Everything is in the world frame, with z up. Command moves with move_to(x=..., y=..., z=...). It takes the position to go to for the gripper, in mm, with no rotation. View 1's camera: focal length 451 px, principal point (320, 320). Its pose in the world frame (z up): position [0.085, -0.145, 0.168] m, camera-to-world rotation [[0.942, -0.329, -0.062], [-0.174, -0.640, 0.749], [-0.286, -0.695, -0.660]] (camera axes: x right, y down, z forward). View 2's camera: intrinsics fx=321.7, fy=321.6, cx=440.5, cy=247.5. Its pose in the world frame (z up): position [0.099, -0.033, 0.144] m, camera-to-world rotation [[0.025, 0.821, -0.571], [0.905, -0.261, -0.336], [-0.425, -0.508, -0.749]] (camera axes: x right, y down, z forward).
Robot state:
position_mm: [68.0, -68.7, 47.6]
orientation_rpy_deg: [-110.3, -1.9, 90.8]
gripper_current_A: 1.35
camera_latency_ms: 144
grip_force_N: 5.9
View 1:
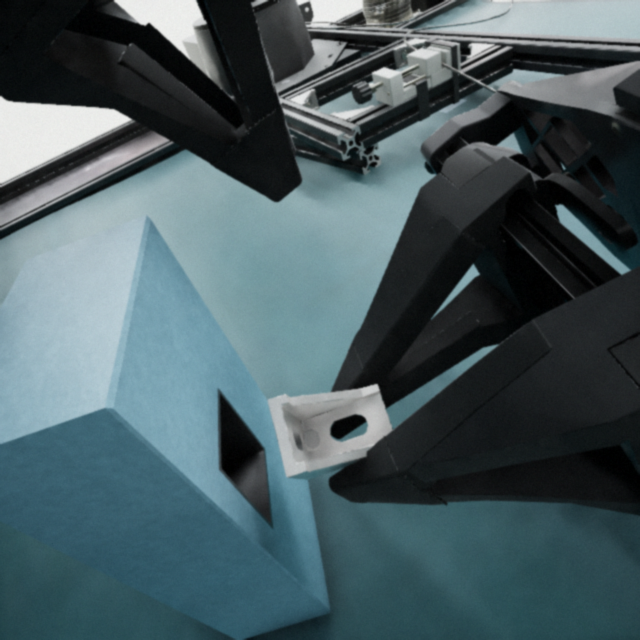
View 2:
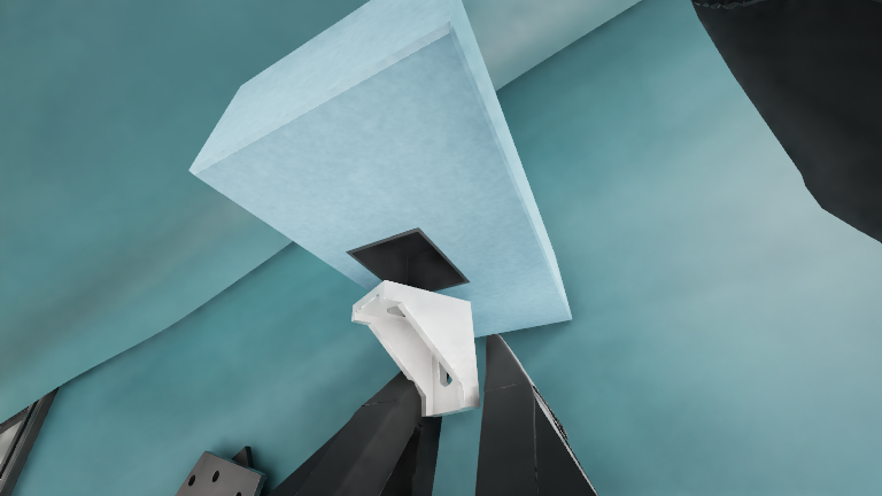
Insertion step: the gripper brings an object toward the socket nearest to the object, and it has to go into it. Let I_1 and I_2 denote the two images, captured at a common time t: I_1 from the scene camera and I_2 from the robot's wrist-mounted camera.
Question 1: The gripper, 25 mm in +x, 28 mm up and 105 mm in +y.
move_to(x=93.0, y=36.3, z=75.6)
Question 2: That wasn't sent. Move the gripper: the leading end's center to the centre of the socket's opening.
move_to(x=55.9, y=-69.2, z=47.3)
